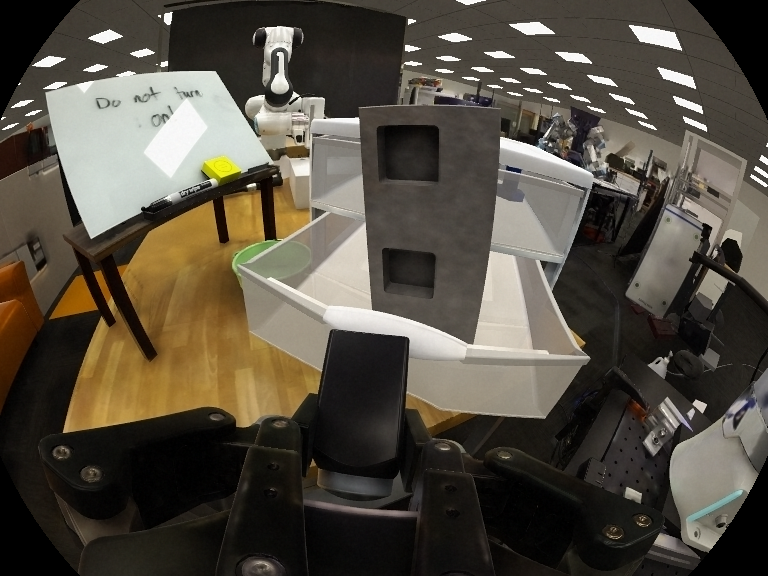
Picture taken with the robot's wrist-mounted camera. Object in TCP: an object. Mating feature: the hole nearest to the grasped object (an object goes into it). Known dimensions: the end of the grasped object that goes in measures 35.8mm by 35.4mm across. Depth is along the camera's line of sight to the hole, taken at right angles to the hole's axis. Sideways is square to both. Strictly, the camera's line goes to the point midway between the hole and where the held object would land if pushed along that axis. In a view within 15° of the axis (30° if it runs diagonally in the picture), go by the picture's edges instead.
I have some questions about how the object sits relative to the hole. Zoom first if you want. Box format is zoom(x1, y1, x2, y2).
zoom(180, 150, 550, 520)
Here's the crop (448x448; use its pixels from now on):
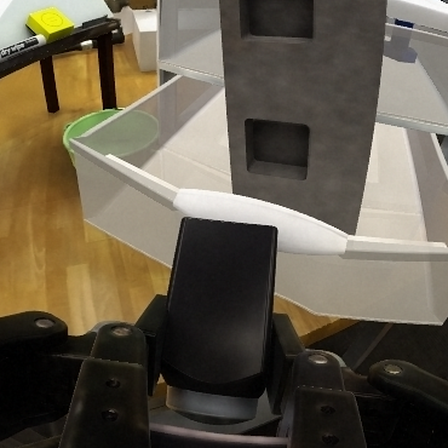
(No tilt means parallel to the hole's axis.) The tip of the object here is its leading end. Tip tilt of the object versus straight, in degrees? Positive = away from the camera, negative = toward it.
-17°
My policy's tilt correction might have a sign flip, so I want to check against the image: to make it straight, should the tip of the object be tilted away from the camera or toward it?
The tip should be tilted away from the camera.
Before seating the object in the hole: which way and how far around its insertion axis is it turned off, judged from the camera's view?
clockwise 6°
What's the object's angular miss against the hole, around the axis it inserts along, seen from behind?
6 degrees clockwise
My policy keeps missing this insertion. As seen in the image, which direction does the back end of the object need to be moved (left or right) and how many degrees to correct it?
Left, 17 degrees
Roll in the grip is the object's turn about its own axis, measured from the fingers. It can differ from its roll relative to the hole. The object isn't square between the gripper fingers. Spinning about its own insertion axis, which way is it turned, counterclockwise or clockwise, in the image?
counterclockwise
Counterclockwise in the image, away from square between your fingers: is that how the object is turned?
Yes
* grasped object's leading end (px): [231, 240]
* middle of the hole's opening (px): [276, 150]
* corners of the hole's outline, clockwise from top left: [244, 117], [309, 124], [306, 181], [246, 172]
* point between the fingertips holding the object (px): [218, 328]
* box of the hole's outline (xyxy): [244, 117, 309, 181]
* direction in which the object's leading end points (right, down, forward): [0.11, -0.81, 0.58]
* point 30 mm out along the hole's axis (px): [261, 179]
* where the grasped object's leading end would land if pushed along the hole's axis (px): [276, 150]
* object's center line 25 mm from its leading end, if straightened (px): [207, 287]
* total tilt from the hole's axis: 24 degrees
